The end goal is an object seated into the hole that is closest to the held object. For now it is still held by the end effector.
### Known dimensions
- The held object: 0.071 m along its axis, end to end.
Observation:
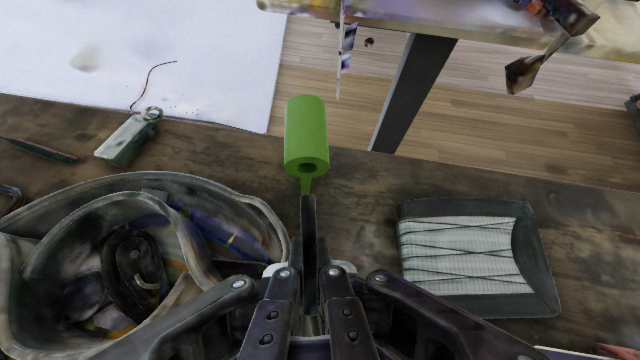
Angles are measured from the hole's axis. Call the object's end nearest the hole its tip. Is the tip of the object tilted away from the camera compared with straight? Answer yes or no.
no
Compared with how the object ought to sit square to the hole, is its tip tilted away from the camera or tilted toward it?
Toward it
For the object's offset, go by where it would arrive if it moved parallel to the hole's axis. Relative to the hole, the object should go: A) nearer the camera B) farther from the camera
A
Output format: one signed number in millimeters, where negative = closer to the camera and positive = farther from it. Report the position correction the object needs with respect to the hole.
-2.7
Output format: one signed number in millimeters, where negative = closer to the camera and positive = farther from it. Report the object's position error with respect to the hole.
2.7
